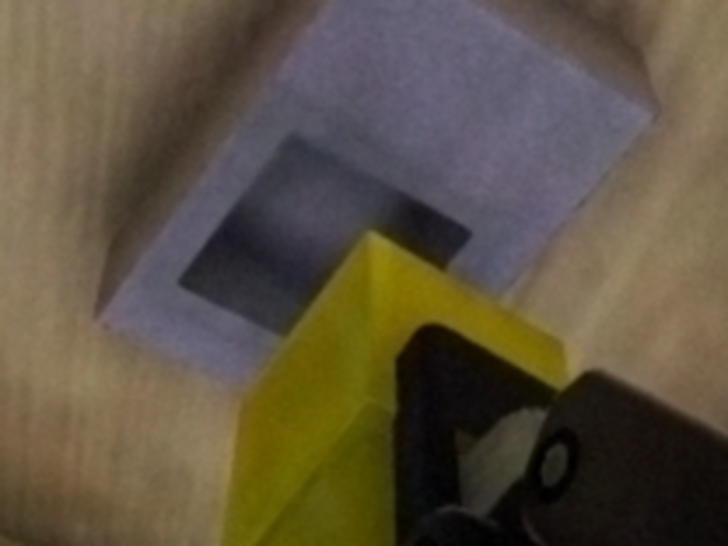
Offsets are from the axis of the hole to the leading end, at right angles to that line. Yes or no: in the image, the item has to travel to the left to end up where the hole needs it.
Yes
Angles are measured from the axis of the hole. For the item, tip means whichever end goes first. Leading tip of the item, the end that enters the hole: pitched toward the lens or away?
Away
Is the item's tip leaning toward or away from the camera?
It's leaning away from the camera.
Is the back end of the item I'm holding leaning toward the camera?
Yes.
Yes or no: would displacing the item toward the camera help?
No
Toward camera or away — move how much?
4.6 mm away from the camera.
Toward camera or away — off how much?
4.6 mm toward the camera.
